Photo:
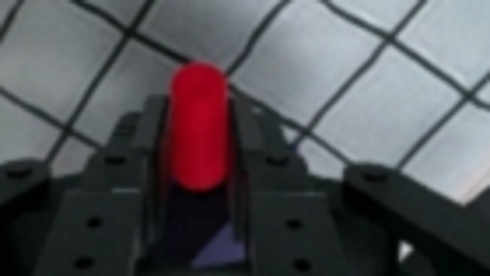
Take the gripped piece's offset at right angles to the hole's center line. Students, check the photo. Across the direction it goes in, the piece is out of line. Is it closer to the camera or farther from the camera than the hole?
Closer
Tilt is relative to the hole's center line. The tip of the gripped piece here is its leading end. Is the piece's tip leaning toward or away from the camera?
It's leaning away from the camera.
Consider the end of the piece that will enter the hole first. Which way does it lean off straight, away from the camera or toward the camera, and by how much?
Away from the camera, 15.7°
